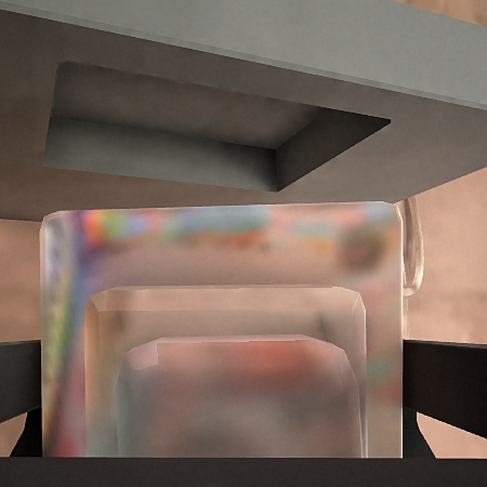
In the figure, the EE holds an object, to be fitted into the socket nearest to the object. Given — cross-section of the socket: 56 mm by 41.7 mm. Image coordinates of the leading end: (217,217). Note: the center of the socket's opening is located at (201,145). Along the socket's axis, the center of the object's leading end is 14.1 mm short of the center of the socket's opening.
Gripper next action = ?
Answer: Swing the object's back end 10° toward the camera, pivoting on its leading end. Turn it 22° clockwise, as seen from its back end. Shift the object 2.9 mm left. Then push it straight in.
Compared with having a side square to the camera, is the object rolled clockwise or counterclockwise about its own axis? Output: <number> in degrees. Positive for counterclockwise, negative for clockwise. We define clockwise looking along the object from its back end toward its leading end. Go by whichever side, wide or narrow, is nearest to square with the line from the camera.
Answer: -1
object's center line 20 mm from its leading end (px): (221,324)
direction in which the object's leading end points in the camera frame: [-0.03, -1.00, -0.01]
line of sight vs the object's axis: 85°
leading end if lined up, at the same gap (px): (202,217)
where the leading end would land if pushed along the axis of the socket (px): (216,145)
